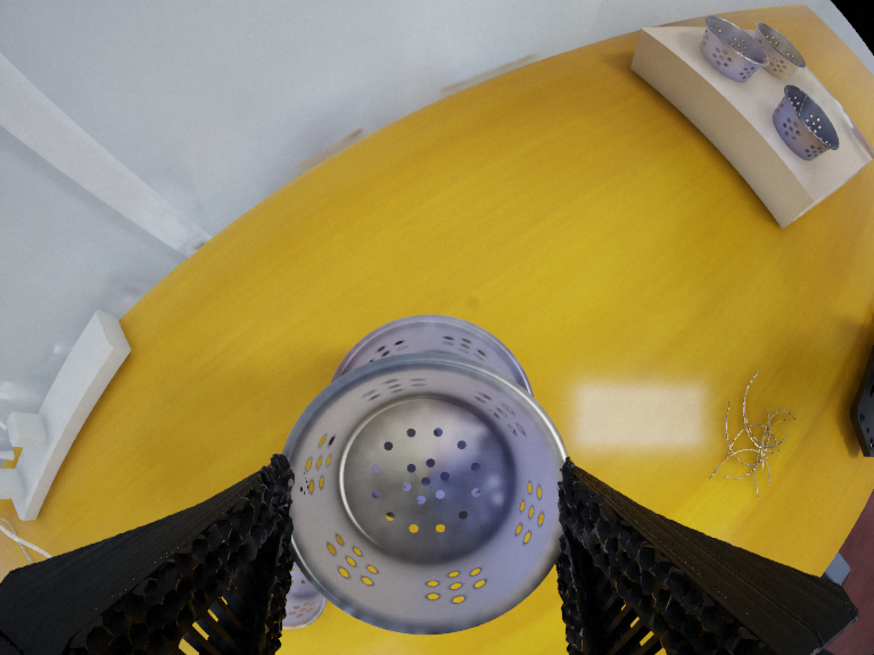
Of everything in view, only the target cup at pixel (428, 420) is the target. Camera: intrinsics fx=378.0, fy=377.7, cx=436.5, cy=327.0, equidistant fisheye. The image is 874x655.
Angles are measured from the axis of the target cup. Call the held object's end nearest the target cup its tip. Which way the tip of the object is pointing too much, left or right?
It points too much to the left.

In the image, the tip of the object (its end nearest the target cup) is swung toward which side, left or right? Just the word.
left

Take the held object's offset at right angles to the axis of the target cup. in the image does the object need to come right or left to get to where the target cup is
right

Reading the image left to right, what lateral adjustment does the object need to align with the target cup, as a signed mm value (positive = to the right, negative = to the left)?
+0.7 mm

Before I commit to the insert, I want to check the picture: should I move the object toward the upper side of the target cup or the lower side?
Move it toward the upper side in the picture.
